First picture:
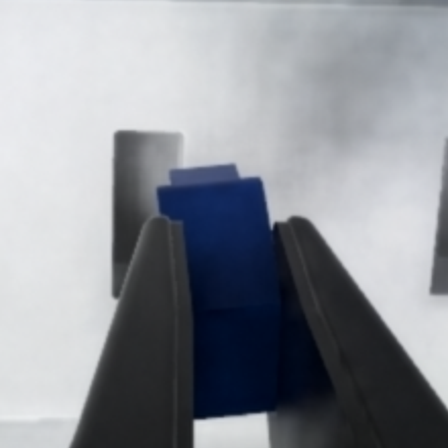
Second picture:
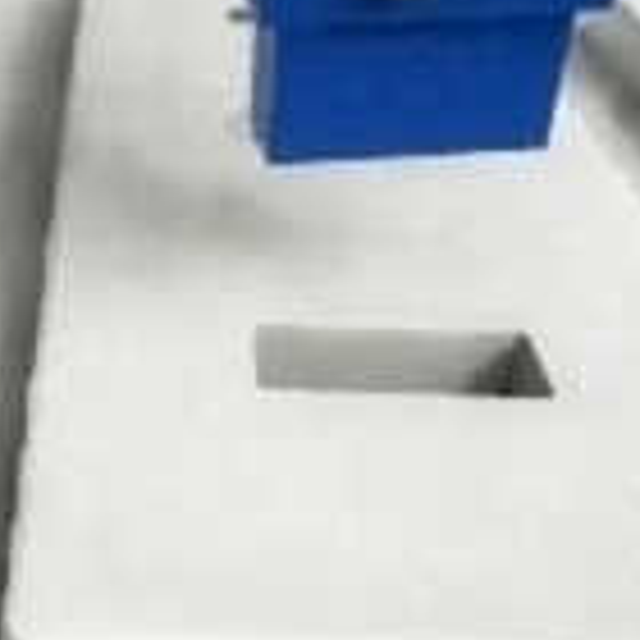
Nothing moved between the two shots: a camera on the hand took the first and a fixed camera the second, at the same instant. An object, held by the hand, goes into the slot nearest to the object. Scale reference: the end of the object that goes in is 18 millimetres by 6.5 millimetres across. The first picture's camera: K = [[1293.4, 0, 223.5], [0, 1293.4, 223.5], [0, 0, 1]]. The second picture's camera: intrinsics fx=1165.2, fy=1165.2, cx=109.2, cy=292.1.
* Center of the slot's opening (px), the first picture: (147,217)
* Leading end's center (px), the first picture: (210,253)
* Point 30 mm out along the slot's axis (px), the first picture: (156,336)
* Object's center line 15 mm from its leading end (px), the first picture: (222,310)
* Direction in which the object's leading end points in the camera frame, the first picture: [-0.08, -0.31, 0.95]
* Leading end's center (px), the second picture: (394,134)
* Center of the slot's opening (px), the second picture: (396,357)
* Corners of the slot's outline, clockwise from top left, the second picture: (248,320), (525,329), (557,397), (257,387)
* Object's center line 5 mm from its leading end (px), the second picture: (403,62)
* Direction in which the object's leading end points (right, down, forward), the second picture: [0.02, 0.83, 0.56]
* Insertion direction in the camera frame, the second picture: [-0.02, 0.83, 0.56]
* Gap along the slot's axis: 14 mm
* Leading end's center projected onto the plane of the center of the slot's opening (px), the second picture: (363,308)
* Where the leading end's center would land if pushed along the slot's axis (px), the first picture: (201,206)
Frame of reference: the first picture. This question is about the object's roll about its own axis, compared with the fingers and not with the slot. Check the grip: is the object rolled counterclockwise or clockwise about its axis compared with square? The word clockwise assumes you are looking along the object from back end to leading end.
Counterclockwise
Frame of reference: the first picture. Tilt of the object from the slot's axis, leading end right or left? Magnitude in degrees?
0°
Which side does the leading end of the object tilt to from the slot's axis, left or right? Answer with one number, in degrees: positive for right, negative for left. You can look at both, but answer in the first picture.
0
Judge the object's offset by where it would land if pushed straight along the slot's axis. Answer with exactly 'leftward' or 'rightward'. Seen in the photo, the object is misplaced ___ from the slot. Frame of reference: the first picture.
rightward
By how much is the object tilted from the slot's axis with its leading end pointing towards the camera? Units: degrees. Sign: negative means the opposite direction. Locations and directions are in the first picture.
-2
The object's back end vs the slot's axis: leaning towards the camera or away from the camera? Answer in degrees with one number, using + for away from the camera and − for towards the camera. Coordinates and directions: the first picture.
-2
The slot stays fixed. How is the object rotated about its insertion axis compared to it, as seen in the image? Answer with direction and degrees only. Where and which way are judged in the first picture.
counterclockwise 7 degrees
